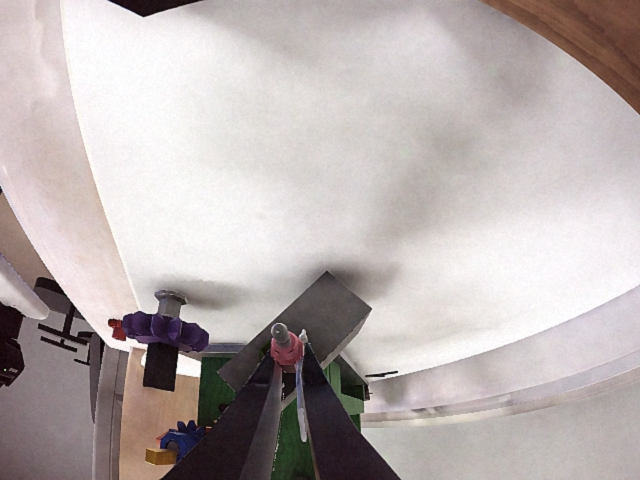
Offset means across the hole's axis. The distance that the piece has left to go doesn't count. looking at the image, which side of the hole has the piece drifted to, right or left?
right
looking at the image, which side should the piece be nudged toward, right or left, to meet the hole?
left
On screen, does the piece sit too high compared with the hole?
No
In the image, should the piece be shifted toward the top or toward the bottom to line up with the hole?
Toward the top
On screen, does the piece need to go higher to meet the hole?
Yes
